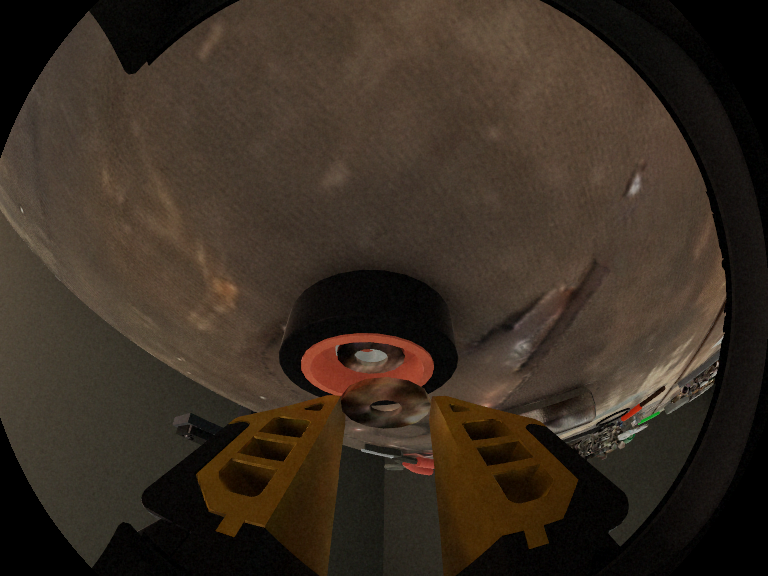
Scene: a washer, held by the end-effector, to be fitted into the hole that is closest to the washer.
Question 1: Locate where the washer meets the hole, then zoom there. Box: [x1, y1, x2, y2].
[230, 160, 540, 470]
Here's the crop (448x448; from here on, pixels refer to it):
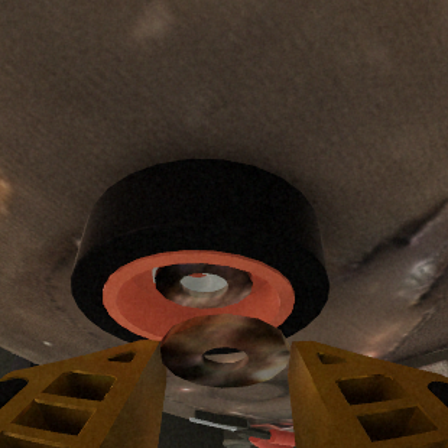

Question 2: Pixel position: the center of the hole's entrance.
(197, 309)

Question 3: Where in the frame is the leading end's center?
(224, 351)

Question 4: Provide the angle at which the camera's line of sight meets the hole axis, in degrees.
62.5

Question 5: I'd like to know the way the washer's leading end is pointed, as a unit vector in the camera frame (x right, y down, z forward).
[0.01, -0.56, 0.83]

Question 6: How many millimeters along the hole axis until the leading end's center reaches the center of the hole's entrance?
14 mm

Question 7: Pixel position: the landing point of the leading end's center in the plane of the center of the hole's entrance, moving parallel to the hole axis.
(225, 300)

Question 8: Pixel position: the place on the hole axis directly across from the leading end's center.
(194, 359)

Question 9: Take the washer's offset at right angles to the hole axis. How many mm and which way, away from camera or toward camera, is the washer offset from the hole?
6 mm toward the camera.

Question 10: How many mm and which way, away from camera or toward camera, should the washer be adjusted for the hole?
6 mm away from the camera.

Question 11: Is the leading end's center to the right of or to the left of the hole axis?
Right

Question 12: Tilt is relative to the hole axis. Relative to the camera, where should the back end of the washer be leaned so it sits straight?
Away from the camera

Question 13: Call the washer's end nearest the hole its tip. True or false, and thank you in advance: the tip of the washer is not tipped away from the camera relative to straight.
False

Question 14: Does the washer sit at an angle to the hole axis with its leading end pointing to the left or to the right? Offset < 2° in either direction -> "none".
none

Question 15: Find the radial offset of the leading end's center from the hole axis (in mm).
9
